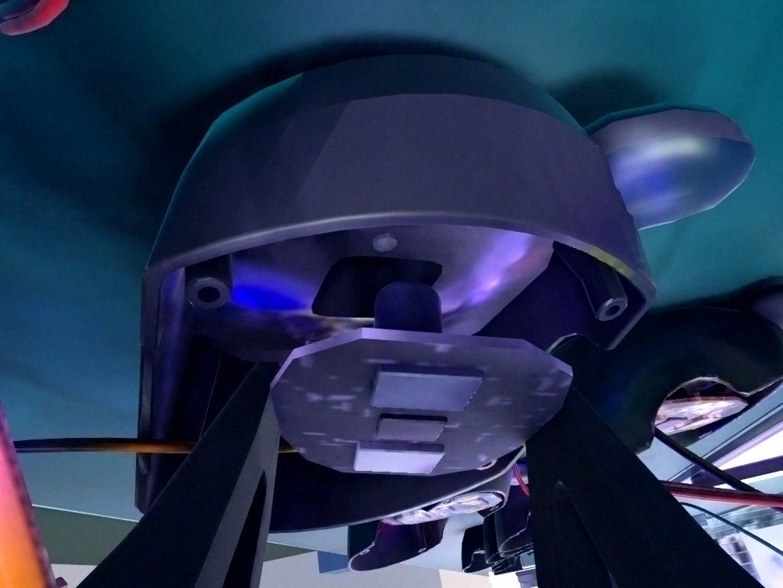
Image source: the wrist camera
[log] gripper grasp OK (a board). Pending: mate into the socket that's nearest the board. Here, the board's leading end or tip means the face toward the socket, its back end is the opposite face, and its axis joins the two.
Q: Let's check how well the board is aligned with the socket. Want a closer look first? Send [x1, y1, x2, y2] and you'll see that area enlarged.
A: [250, 190, 580, 520]
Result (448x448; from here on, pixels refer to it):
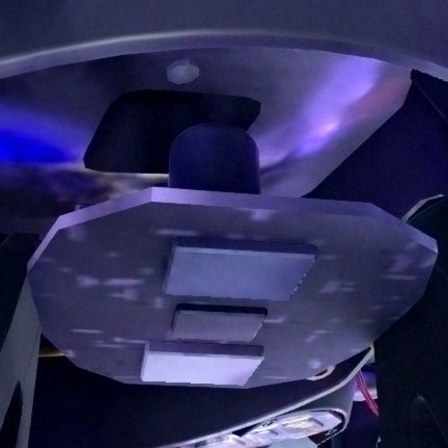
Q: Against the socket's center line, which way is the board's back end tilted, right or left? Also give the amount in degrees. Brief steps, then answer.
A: Leading end at (214, 142)
20 mm back along its center line: (213, 285)
If it were straight, that would be at (244, 283)
The difference has a component of 30.8 px left
At about 8.24 px/mm, that's 30.8 / 8.24 = 3.7 mm
Its back end leans asin(3.7 / 20) = 11° that way, so its leading end points right
Answer: 11° left
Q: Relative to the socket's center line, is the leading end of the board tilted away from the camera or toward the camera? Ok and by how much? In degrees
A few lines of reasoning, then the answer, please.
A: If it were straight, the board would be seen about 62° from end-on
It's seen about 60° from end-on
Its back end leans 62 - 60 = 2° toward the camera, so its leading end points away from the camera
Answer: 2° away
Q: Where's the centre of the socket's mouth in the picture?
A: (170, 136)
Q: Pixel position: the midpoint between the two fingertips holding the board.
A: (216, 277)
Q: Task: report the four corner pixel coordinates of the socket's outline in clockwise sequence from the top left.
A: (117, 86), (273, 97), (210, 175), (74, 171)
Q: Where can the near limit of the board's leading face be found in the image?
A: (210, 118)
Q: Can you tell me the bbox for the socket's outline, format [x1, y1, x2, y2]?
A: [74, 86, 273, 175]
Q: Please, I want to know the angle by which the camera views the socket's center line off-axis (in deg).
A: 60
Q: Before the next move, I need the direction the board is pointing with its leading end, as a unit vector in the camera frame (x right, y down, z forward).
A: [0.02, -0.86, 0.51]
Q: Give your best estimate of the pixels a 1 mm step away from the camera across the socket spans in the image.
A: 3.7
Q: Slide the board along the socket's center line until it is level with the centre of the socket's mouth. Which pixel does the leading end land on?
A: (211, 130)
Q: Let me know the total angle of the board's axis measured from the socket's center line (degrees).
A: 11
